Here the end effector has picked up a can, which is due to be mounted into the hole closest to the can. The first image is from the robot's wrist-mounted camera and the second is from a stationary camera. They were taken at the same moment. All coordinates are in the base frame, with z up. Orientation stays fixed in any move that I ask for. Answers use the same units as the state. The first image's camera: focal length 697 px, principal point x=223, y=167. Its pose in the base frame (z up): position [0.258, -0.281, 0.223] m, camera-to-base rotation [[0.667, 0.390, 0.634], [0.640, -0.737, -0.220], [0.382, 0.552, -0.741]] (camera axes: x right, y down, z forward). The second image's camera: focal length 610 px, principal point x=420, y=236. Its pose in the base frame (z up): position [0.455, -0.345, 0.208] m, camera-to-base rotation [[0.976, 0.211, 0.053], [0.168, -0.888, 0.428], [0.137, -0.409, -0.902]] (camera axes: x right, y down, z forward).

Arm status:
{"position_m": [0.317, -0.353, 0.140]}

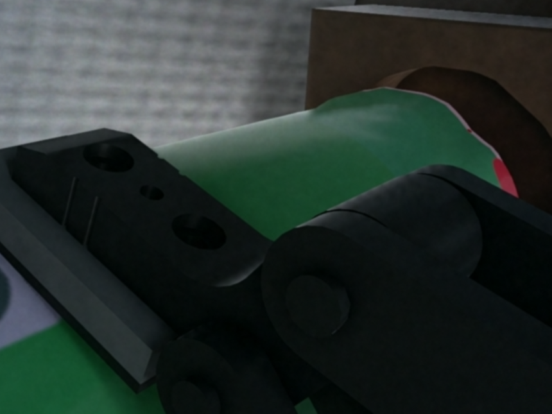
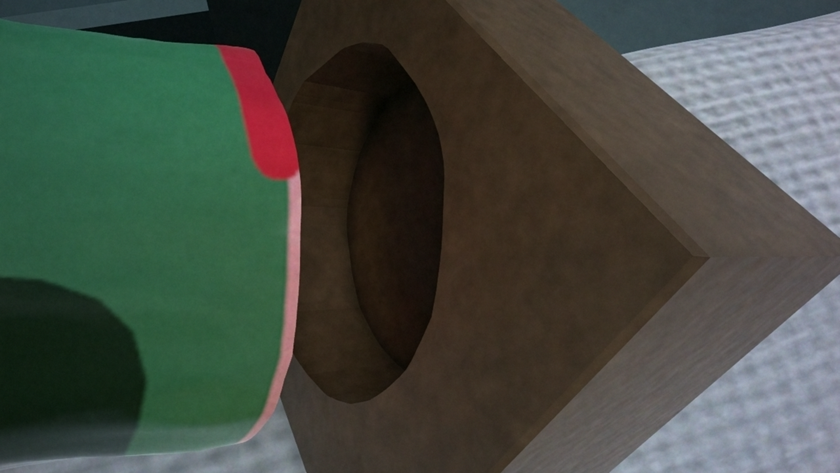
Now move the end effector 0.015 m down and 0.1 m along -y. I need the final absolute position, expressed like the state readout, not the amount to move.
[0.317, -0.453, 0.125]

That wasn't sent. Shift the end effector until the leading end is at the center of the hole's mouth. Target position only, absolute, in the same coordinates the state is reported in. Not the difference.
[0.335, -0.340, 0.132]
